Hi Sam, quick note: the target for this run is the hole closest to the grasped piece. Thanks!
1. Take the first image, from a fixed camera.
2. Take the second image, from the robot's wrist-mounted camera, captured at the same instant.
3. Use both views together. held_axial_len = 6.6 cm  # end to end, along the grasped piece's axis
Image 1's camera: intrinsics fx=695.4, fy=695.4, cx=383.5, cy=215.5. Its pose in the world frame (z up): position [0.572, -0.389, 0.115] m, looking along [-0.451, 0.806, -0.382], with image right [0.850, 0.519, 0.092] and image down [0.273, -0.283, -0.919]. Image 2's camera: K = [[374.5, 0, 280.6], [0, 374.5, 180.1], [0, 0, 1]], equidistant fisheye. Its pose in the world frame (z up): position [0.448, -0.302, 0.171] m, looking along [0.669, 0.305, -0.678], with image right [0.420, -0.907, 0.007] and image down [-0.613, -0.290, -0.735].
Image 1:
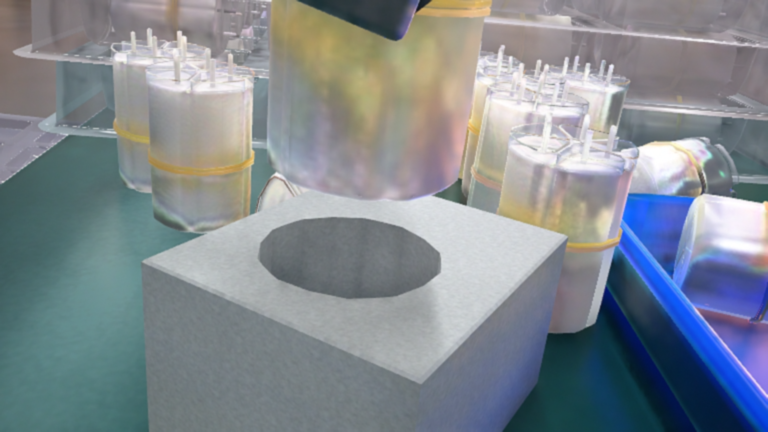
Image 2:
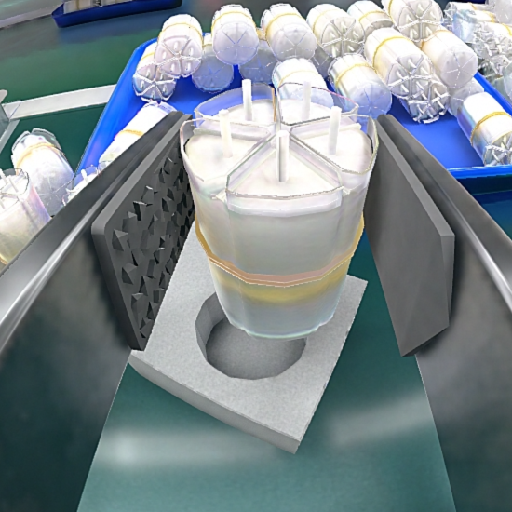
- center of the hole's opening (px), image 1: (350, 252)
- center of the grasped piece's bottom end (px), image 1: (362, 169)
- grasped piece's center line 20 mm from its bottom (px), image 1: (372, 69)
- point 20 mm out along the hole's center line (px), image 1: (357, 169)
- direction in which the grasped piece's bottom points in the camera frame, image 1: [-0.10, 0.92, 0.38]
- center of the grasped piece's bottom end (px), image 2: (279, 288)
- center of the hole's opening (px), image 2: (252, 326)
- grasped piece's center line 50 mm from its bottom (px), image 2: (279, 163)
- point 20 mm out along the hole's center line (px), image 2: (248, 299)
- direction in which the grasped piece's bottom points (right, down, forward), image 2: [0.00, 0.74, 0.67]
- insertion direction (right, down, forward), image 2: [-0.01, 0.74, 0.68]
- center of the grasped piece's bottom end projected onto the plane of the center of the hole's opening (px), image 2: (278, 320)
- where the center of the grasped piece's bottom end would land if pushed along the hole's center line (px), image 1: (354, 273)
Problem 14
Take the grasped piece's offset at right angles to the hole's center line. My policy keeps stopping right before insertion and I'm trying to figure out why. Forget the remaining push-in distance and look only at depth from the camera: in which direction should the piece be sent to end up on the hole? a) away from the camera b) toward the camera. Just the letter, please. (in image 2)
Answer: b
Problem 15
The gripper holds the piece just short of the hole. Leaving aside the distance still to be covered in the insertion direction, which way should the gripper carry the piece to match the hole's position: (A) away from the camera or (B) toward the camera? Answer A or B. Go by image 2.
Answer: B
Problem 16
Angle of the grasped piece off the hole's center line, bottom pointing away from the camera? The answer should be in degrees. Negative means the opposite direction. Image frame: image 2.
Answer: -1
